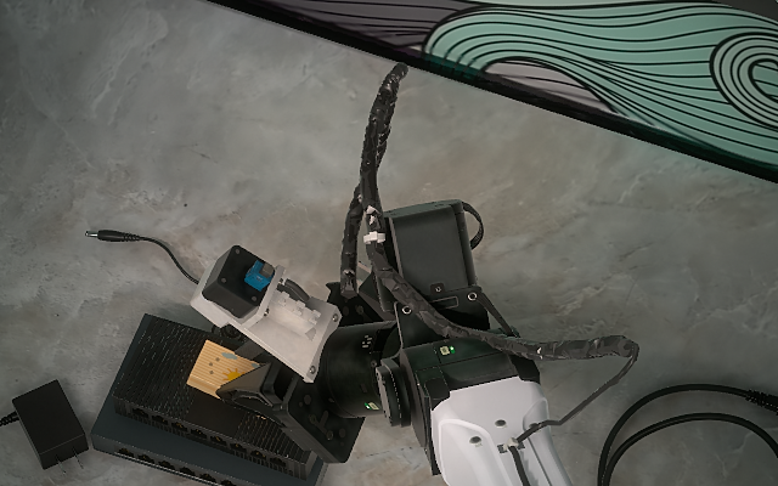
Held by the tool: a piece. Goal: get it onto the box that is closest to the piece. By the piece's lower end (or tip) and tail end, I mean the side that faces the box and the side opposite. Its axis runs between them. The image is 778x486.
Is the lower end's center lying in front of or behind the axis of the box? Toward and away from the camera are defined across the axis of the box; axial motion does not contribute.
in front
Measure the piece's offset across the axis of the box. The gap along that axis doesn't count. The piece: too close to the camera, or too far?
Too close
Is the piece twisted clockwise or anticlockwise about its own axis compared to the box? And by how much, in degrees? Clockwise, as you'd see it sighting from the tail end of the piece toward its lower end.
1° anticlockwise
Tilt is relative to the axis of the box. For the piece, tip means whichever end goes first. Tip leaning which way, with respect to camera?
Away from the camera.
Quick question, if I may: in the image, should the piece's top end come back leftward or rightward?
It should come back 12° leftward.
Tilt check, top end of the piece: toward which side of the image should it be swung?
Left
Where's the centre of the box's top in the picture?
(227, 388)
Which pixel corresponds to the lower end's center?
(234, 384)
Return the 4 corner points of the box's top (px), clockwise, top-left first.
(153, 314), (343, 380), (305, 465), (111, 395)
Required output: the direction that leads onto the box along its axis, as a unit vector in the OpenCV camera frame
[-0.02, 0.53, 0.85]
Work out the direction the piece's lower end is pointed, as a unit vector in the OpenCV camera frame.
[-0.24, 0.44, 0.87]
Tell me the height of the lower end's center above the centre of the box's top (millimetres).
8.1
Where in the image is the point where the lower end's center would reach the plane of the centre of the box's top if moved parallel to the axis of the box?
(234, 389)
